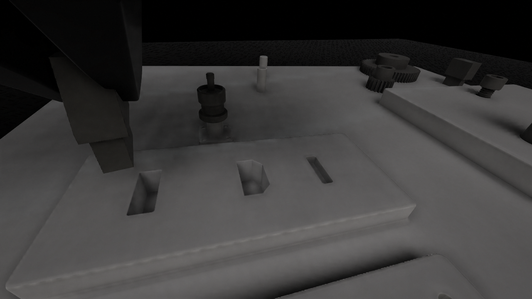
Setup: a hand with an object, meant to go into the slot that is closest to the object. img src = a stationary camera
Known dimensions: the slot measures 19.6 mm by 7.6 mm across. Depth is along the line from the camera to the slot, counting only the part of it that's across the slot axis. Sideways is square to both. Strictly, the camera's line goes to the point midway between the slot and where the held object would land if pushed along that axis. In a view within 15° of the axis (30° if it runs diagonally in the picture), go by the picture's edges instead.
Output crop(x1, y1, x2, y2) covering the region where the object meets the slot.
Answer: crop(30, 50, 240, 260)
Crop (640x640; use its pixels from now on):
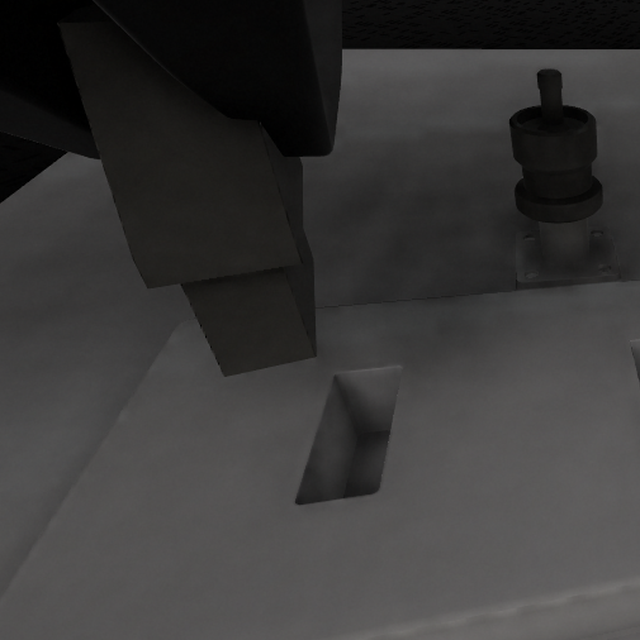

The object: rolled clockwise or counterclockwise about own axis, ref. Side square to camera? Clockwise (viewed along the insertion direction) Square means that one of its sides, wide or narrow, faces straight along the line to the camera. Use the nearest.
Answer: clockwise

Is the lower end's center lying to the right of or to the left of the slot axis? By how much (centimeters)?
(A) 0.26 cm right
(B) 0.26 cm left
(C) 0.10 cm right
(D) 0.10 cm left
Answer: B

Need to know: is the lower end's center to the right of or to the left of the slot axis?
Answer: left
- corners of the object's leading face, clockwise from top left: (239, 270), (313, 258), (316, 356), (223, 377)

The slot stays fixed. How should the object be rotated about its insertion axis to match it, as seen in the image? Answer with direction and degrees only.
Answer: clockwise 13 degrees
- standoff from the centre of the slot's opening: 1.74 cm
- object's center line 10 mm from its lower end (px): (236, 211)
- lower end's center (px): (274, 309)
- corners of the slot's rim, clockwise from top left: (334, 372), (402, 364), (378, 491), (293, 504)

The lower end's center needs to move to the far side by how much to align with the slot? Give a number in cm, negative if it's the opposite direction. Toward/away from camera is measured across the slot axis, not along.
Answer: 0.02
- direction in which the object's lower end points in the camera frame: [-0.06, 0.84, 0.55]

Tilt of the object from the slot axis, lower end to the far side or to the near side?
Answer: near side

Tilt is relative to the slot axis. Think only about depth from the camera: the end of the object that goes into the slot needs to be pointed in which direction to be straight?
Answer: Away from the camera
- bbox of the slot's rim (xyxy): [293, 364, 402, 504]
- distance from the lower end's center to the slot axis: 0.27 cm
